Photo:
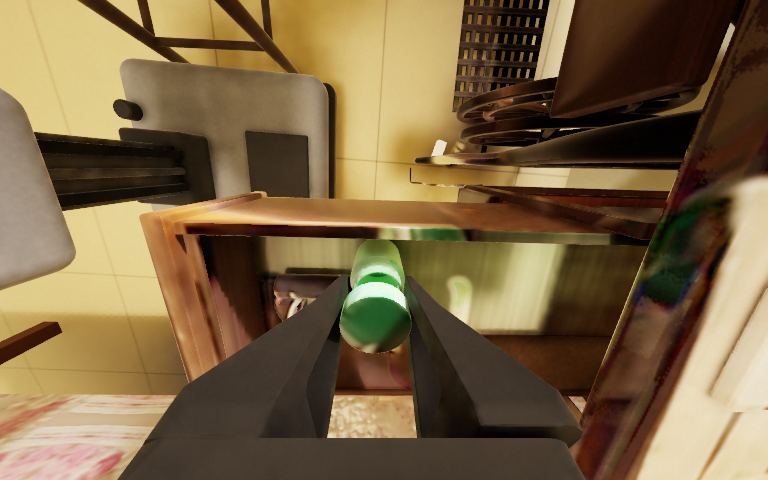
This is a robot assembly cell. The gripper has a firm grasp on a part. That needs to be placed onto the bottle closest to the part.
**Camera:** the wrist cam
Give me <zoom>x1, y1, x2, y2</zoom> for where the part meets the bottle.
<zoom>320, 240, 430, 350</zoom>
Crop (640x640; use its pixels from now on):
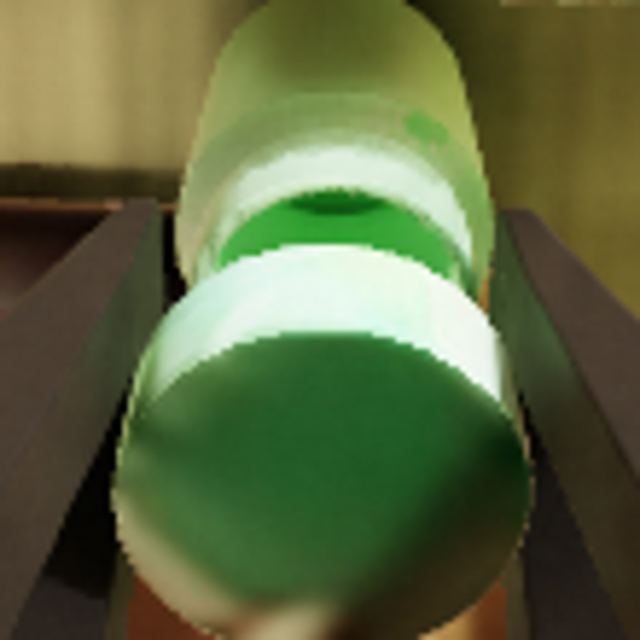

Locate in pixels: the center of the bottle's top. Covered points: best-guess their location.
[333, 312]

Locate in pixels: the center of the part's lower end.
[324, 404]

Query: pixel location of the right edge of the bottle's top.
[482, 314]

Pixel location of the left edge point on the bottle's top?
[184, 310]

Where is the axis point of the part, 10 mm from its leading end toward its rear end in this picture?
[324, 496]

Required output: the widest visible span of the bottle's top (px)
295 px

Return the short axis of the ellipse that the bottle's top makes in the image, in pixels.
257 px

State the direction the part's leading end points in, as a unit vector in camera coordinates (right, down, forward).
[-0.03, -0.36, 0.93]

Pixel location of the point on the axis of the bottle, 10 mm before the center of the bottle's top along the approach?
[332, 381]

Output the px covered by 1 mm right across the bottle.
11.8

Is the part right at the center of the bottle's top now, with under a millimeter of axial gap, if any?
No

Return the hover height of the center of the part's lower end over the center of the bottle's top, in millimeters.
10 mm

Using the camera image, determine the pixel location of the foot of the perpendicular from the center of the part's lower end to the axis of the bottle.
[332, 382]

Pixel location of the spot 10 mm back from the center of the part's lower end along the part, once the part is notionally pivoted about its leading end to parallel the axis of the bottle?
[322, 489]

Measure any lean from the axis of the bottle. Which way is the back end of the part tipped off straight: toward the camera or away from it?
The back end is tipped away from the camera.

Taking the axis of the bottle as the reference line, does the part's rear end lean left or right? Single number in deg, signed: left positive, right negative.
-1

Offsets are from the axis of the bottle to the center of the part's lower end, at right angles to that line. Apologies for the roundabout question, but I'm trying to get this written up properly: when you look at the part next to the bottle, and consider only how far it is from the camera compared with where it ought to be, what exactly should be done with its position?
Move it closer to the camera

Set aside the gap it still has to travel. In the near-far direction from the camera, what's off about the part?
It's too far from the camera.

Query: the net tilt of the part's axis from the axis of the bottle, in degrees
3 degrees
